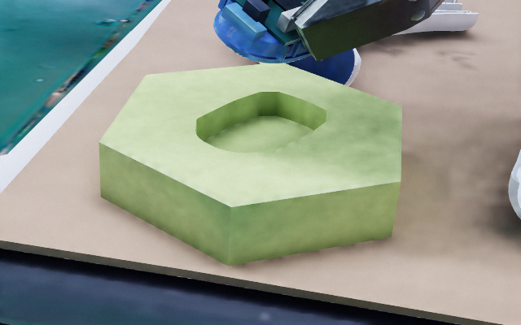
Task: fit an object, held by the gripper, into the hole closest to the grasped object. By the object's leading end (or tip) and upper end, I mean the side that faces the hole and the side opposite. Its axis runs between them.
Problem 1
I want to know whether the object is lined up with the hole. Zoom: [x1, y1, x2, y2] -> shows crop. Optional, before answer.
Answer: [150, 0, 410, 260]
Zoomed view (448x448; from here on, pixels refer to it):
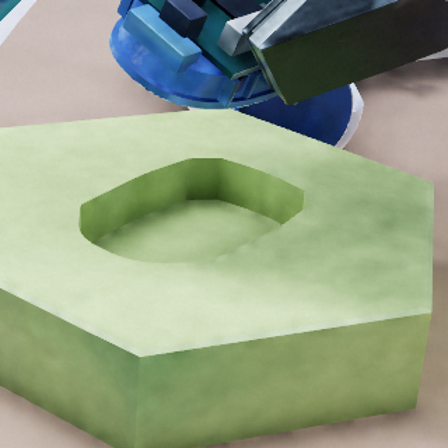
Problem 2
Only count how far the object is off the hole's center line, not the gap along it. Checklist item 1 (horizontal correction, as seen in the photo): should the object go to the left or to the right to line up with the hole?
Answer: Left
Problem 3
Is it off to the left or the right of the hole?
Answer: right
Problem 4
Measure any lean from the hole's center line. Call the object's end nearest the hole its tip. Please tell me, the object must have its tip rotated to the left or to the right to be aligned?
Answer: To the right.
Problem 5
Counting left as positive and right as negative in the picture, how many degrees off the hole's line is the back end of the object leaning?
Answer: -17°
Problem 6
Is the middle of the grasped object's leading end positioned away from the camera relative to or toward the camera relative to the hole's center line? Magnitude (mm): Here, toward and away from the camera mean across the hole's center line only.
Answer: away, 2.9 mm
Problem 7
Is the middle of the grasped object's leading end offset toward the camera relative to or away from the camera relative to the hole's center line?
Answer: away
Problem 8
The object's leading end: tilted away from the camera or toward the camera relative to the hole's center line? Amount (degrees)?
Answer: away, 13°
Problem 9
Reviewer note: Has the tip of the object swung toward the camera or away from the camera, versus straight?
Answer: The tip has swung 13° away from the camera.
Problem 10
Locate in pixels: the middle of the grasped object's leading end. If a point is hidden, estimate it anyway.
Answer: [208, 57]
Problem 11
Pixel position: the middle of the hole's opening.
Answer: [190, 209]
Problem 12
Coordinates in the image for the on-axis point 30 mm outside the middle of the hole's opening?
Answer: [200, 70]
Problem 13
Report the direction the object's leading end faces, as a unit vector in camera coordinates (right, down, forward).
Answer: [-0.34, 0.69, 0.64]
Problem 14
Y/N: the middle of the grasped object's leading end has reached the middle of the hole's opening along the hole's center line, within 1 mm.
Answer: no
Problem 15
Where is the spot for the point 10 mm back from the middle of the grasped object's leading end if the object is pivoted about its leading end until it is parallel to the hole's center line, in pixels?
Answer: [211, 8]
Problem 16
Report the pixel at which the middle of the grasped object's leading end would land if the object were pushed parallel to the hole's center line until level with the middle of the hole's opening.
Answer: [197, 203]
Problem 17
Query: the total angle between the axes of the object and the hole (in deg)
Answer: 21°
